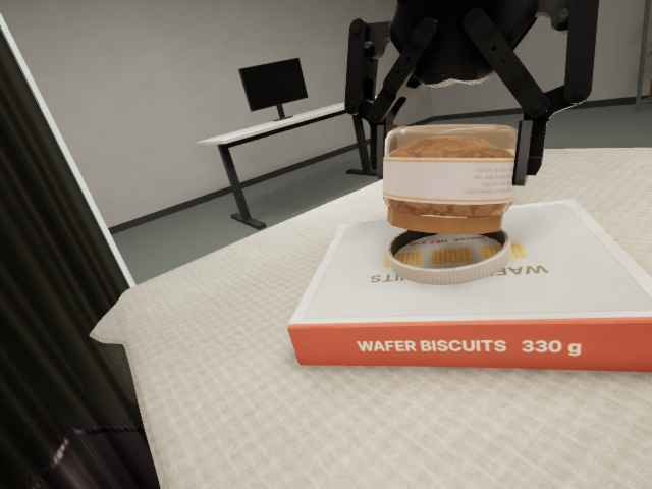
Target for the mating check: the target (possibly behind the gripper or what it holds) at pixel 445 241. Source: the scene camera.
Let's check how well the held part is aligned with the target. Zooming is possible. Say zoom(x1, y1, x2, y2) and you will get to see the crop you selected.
zoom(320, 90, 570, 340)
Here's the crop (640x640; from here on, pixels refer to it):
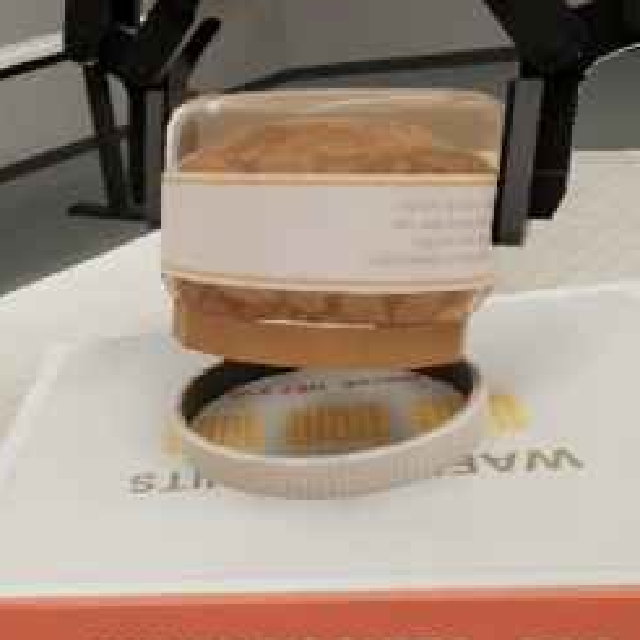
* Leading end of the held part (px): [313, 341]
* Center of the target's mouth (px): [320, 388]
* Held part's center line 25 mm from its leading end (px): [320, 249]
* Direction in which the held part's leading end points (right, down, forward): [0.00, 0.97, 0.24]
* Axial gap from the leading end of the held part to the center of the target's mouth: 14 mm
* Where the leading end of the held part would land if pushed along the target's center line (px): [318, 387]
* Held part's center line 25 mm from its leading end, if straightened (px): [303, 254]
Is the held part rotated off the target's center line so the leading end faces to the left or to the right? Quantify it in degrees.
Left, 10°
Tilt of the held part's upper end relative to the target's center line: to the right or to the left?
Right
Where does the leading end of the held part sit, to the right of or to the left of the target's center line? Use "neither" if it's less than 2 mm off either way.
neither
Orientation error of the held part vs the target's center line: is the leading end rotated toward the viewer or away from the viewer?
Toward
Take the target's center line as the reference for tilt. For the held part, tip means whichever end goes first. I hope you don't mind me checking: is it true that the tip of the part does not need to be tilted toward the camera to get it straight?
Yes
